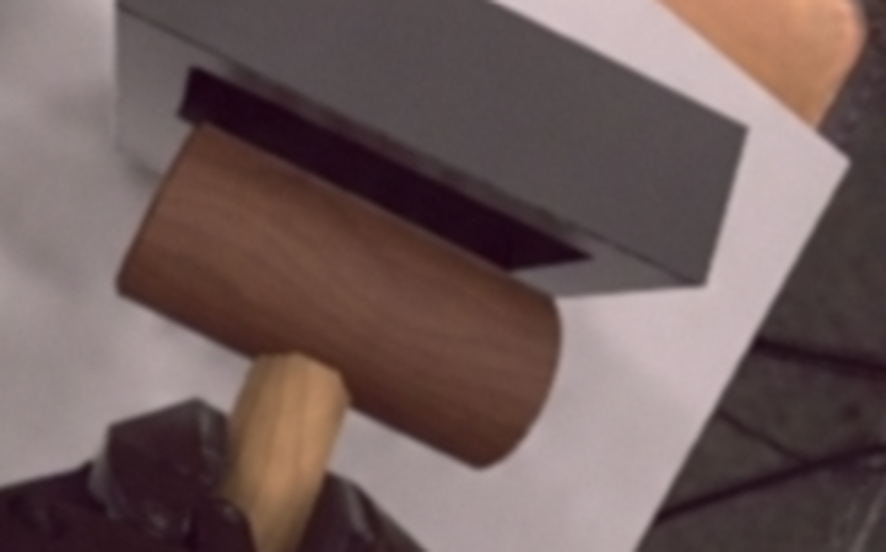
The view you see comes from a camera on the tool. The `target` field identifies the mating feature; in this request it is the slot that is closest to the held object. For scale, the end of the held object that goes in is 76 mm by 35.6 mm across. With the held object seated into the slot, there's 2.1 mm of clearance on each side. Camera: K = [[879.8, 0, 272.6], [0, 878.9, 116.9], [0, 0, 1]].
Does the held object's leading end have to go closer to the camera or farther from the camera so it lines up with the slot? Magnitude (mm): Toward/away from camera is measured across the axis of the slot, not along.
Hard to tell from this view: somewhere between 10.0 mm closer and 1.0 mm farther. A closer look or another angle would help.
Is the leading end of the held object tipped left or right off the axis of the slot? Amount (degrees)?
left, 0.2°
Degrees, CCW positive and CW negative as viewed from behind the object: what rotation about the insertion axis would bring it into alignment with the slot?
-1.9°
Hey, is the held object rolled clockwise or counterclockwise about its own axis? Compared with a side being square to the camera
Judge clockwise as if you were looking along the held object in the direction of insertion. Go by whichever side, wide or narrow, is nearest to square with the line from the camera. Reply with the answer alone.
clockwise
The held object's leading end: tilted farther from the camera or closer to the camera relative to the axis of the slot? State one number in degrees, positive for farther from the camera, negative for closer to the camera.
9.6
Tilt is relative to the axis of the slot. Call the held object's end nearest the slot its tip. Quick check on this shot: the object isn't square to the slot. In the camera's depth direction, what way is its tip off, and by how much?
Away from the camera, 9.6°
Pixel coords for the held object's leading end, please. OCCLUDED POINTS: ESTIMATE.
[368, 212]
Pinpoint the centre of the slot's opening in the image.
[366, 181]
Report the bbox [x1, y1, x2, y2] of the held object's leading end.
[191, 113, 556, 303]
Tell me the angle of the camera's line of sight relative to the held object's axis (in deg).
66.7°
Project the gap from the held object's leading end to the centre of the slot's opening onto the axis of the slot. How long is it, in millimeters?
4.7 mm
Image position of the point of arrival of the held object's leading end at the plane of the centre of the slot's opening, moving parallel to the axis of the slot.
[376, 191]
